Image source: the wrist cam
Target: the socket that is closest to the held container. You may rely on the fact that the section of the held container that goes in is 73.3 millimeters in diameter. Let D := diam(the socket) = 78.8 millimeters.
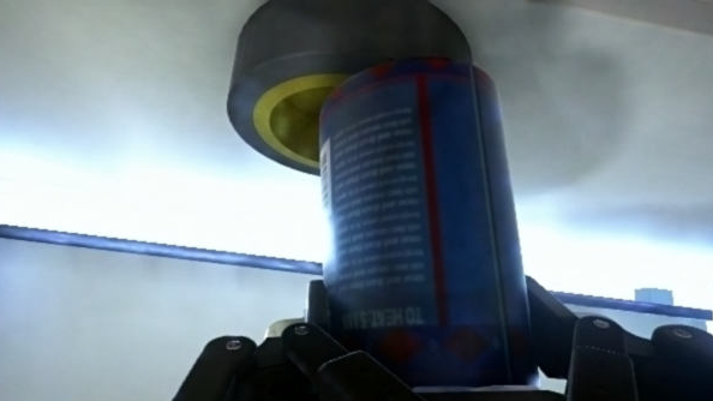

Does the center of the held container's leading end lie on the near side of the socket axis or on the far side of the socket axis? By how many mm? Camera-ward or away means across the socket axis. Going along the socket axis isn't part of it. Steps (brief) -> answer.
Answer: Leading end at (406, 116), socket at (346, 134)
Gap along the axis ≈ 8.8 mm
Pushed straight in, it lands at (407, 97)
Its miss has a component of 40.1 px to the near side
Scale that way ≈ 1.17 px/mm
Offset = 40.1 / 1.17 = 34.3 mm
Answer: near side, 34.3 mm
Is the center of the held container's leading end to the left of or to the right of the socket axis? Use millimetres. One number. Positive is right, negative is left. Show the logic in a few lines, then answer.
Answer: Leading end at (406, 116), socket at (346, 134)
Gap along the axis ≈ 8.8 mm
Pushed straight in, it lands at (407, 97)
Its miss has a component of 56.9 px right
Scale that way ≈ 2.14 px/mm
Offset = 56.9 / 2.14 = 26.6 mm
Answer: 26.6
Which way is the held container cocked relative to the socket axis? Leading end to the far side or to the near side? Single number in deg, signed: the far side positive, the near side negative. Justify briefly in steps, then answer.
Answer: Leading end at (406, 116)
50 mm back along its center line: (415, 229)
If it were straight, that would be at (397, 230)
The difference has a component of 0.9 px to the near side
At about 0.79 px/mm, that's 0.9 / 0.79 = 1.1 mm
Its back end leans asin(1.1 / 50) = 1° that way, so its leading end points to the far side
Answer: 1
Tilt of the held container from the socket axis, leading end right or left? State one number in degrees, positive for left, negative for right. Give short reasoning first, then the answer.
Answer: Leading end at (406, 116)
50 mm back along its center line: (415, 229)
If it were straight, that would be at (397, 230)
The difference has a component of 17.1 px right
At about 2.56 px/mm, that's 17.1 / 2.56 = 6.7 mm
Its back end leans asin(6.7 / 50) = 8° that way, so its leading end points left
Answer: 8
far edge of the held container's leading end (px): (397, 157)
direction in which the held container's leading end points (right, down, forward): [-0.03, -0.97, 0.24]
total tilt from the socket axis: 8 degrees
